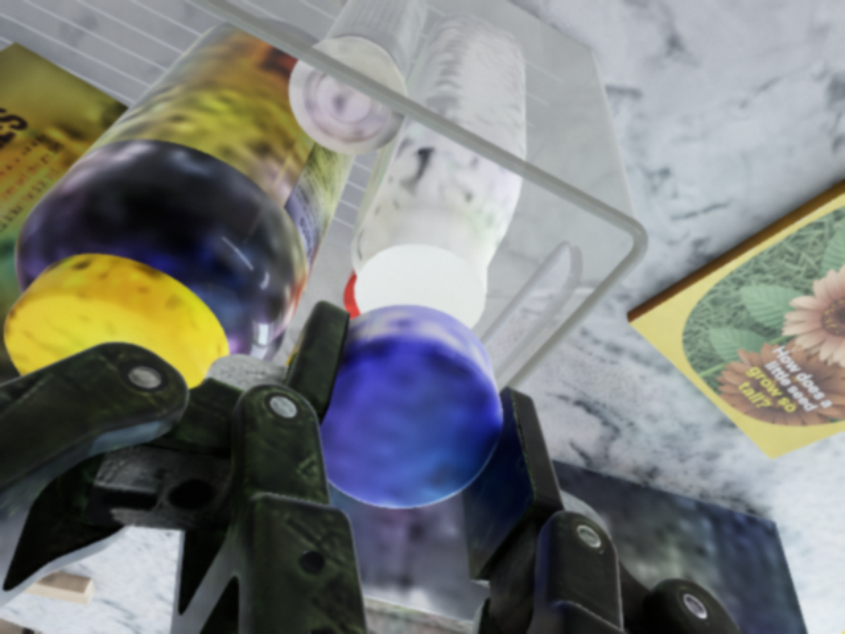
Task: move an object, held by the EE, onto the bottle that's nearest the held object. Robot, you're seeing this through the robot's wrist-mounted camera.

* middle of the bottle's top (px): [419, 298]
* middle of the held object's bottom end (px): [402, 386]
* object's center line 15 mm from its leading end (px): [402, 425]
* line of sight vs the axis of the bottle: 41 degrees
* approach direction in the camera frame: [0.12, -0.66, 0.74]
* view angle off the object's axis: 30 degrees
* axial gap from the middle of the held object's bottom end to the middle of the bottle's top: 41 mm
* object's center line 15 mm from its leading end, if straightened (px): [392, 441]
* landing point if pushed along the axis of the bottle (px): [424, 270]
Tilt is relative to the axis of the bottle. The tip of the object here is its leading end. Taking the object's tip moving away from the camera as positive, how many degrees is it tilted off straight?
18°
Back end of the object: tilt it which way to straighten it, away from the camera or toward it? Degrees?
Away from the camera, 18°
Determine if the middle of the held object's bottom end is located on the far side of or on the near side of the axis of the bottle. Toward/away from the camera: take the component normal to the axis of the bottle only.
near side
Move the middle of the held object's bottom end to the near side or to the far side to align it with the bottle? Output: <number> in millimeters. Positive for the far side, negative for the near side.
10
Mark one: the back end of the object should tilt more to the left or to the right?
left
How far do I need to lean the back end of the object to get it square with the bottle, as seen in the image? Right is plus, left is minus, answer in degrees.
-5°
